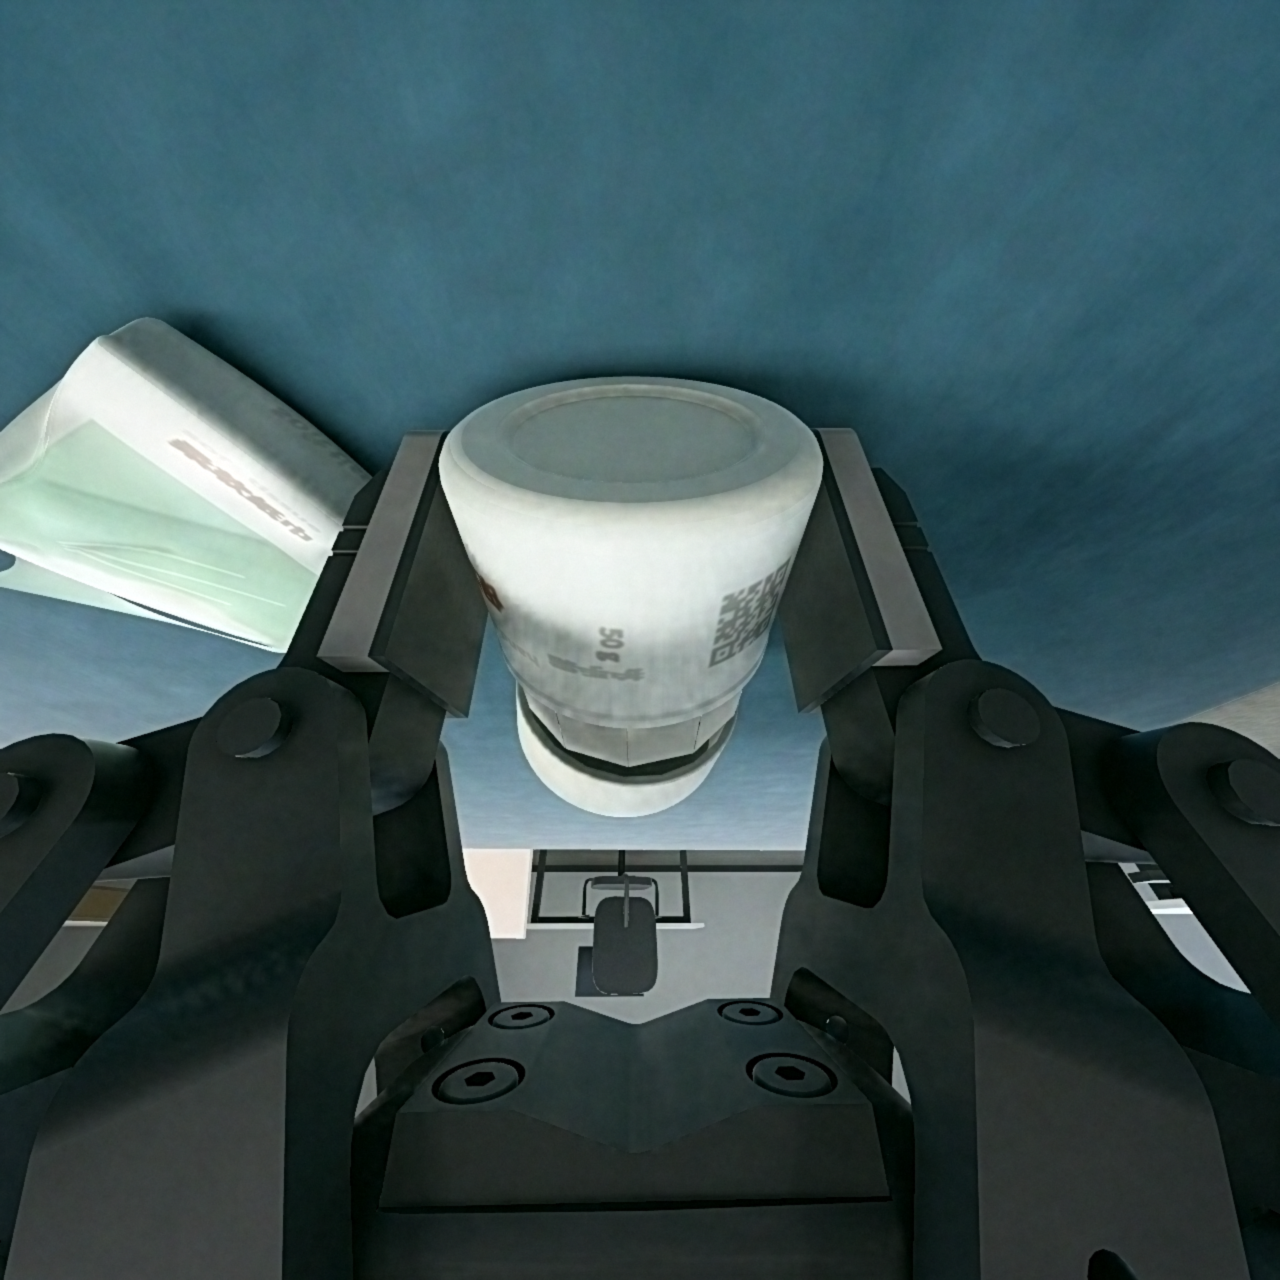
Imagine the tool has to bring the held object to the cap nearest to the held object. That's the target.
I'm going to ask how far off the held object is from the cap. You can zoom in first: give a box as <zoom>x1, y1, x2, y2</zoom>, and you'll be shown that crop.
<zoom>250, 250, 860, 860</zoom>
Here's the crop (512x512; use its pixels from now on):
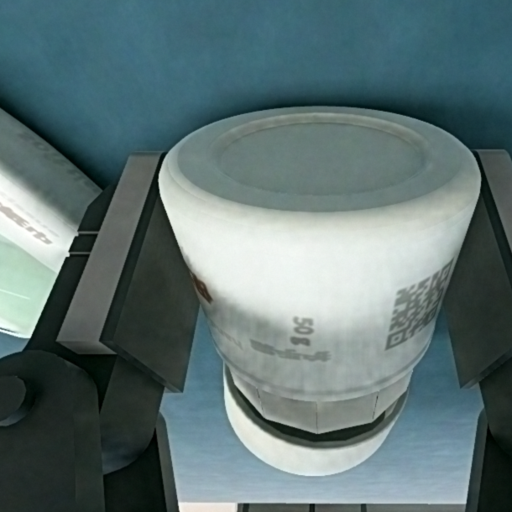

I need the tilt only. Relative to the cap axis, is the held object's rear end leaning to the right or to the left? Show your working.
Leading end at [322, 348]
30 mm back along its center line: [321, 250]
If it were straight, that would be at [345, 257]
The difference has a component of 25.4 px to the left
At about 5.17 px/mm, that's 25.4 / 5.17 = 4.9 mm
Its rear end leans asin(4.9 / 30) = 9° that way, so its leading end points to the right
So: left

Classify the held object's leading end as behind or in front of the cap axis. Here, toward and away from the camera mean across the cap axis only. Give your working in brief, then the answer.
Leading end at [322, 348], cap at [320, 357]
Gap along the axis ≈ 6.7 mm
Pushed straight in, it lands at [318, 362]
Its miss has a component of 5.8 px toward the viewer
Scale that way ≈ 2.97 px/mm
Offset = 5.8 / 2.97 = 2.0 mm
So: in front

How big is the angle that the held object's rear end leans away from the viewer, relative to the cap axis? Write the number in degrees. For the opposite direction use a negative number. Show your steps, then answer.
Leading end at [322, 348]
30 mm back along its center line: [321, 250]
If it were straight, that would be at [345, 257]
The difference has a component of 2.8 px away from the viewer
At about 3.2 px/mm, that's 2.8 / 3.2 = 0.9 mm
Its rear end leans asin(0.9 / 30) = 2° that way, so its leading end points toward the viewer
So: 2
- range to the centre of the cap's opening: 9.4 cm
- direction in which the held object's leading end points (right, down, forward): [0.00, 0.68, 0.73]
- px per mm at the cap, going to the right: 3.6
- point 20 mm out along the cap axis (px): [332, 308]
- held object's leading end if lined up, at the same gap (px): [323, 342]
